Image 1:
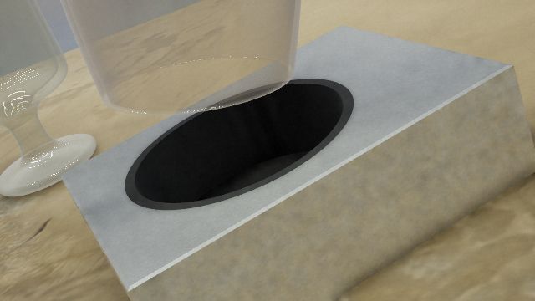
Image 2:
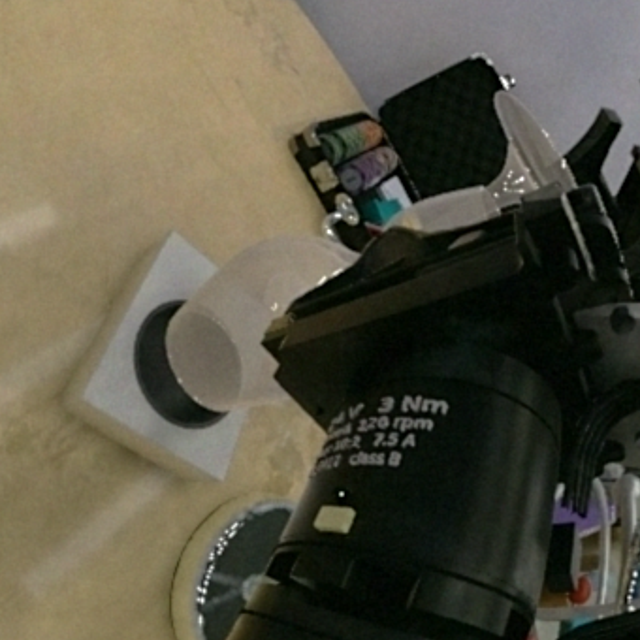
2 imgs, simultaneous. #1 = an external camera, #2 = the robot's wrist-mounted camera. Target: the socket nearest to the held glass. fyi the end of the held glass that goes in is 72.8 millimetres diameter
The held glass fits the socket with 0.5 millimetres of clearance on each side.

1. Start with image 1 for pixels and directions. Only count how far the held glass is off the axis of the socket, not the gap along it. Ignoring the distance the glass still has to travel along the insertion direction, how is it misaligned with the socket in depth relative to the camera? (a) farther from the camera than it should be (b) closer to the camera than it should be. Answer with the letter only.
a
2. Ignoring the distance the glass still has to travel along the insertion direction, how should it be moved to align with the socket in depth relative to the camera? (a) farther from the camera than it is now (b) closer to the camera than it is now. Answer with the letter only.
b
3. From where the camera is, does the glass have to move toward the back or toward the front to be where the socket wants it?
front
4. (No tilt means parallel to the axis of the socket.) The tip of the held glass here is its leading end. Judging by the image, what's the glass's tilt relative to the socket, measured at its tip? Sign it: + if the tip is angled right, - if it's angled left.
-15°
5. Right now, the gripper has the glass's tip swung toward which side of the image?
Left
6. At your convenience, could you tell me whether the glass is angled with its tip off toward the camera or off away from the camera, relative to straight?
Toward
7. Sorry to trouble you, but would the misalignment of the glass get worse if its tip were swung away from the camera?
No
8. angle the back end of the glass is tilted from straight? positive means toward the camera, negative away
-2°
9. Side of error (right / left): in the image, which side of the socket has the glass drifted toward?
Left
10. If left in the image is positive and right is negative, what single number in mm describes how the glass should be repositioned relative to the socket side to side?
-4.3 mm
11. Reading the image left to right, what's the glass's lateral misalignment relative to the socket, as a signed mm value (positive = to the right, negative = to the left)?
-4.3 mm
